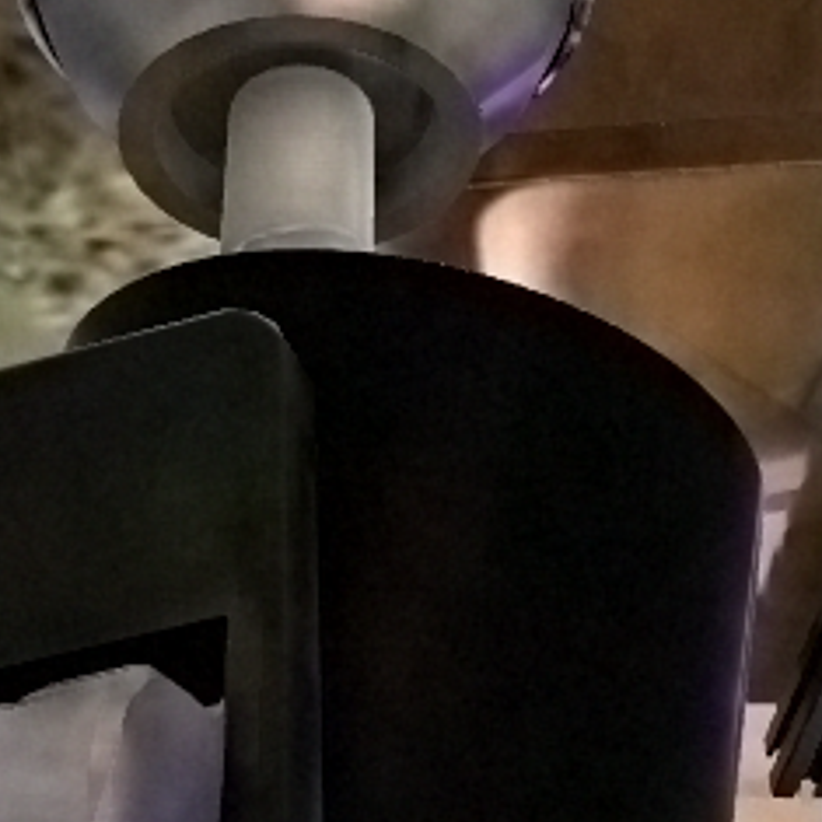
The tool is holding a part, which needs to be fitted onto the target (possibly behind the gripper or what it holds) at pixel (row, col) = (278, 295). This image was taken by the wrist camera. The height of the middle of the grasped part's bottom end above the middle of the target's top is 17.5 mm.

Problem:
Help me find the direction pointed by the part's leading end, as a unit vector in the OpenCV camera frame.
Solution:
[0.18, -0.75, 0.64]
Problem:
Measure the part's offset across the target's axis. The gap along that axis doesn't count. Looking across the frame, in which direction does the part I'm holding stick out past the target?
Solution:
To the right.
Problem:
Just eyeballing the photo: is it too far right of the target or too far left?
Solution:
It's too far right.
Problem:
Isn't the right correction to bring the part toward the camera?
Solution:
No
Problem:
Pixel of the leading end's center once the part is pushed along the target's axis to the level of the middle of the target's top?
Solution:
(404, 265)
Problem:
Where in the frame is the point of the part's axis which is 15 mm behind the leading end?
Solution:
(362, 653)
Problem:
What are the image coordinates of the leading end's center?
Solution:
(406, 459)
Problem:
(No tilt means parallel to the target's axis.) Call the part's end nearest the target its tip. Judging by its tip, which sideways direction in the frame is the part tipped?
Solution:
Right
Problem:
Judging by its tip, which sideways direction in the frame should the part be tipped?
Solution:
Left
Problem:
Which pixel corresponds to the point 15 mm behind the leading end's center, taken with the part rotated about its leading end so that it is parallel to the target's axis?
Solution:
(408, 652)
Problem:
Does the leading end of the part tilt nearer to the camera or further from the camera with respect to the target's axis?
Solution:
nearer
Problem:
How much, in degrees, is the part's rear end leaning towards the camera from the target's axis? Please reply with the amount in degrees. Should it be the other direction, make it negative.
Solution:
-3
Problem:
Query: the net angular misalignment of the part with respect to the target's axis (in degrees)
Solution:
12
